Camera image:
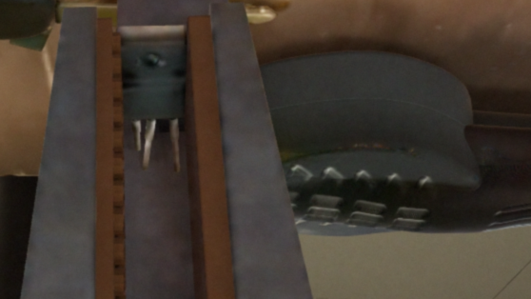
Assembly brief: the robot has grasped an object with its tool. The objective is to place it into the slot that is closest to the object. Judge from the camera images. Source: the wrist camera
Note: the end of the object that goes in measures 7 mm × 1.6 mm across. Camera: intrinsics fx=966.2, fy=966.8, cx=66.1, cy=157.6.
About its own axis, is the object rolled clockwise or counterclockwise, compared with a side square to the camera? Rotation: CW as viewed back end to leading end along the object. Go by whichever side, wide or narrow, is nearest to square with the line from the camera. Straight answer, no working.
Clockwise
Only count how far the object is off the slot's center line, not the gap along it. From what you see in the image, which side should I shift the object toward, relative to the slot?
The right
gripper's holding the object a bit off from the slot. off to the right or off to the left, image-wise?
to the left
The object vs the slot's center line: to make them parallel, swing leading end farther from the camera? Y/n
Yes
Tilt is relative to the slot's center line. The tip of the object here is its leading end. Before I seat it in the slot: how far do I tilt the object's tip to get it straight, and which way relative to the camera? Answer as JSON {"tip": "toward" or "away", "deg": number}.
{"tip": "away", "deg": 4}
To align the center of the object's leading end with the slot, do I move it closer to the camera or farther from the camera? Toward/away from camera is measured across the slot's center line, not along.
Farther
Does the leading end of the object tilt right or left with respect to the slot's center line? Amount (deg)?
Left, 2 degrees
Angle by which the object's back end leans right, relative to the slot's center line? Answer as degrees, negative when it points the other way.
2
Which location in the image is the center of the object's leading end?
(161, 170)
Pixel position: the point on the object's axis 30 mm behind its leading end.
(145, 44)
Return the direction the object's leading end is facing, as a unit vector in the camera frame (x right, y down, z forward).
[0.15, 0.58, 0.80]
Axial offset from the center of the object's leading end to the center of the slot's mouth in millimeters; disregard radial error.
1.8 mm
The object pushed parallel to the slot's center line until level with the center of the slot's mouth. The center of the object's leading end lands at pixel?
(162, 175)
